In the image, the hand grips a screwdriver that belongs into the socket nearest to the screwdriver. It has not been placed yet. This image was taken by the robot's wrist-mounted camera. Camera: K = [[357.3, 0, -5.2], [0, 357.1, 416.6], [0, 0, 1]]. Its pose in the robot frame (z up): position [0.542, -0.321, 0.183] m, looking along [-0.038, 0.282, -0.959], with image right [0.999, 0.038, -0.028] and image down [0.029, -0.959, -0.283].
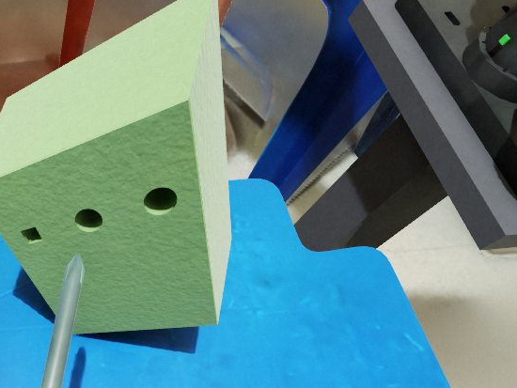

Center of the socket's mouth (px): [88, 220]
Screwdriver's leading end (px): [78, 254]
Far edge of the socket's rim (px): [85, 231]
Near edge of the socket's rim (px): [91, 209]
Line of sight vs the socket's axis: 44°
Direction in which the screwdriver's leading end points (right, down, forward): [0.22, -0.96, 0.18]
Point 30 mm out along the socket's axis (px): [68, 289]
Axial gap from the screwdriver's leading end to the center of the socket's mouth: 21.8 mm
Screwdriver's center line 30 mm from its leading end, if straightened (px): [54, 333]
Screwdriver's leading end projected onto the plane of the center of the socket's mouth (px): [93, 203]
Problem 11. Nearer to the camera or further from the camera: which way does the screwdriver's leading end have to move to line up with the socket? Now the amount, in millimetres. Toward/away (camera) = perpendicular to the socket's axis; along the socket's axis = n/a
Further, 7.2 mm
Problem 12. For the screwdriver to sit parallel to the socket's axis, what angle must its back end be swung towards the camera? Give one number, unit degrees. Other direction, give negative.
5
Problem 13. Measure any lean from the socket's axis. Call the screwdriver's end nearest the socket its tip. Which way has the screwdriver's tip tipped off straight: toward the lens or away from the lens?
Toward the lens, by 5°.
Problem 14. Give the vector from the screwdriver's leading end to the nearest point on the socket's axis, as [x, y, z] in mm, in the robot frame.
[-0.1, 0.0, -7.2]
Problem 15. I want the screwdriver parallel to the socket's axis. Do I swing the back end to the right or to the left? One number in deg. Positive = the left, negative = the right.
5
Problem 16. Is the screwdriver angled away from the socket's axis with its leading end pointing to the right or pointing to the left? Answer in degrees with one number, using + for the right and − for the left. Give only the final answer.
-5
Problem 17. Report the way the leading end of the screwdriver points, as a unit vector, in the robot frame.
[0.19, 0.98, 0.09]
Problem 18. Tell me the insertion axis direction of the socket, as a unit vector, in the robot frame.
[0.26, 0.96, 0.00]
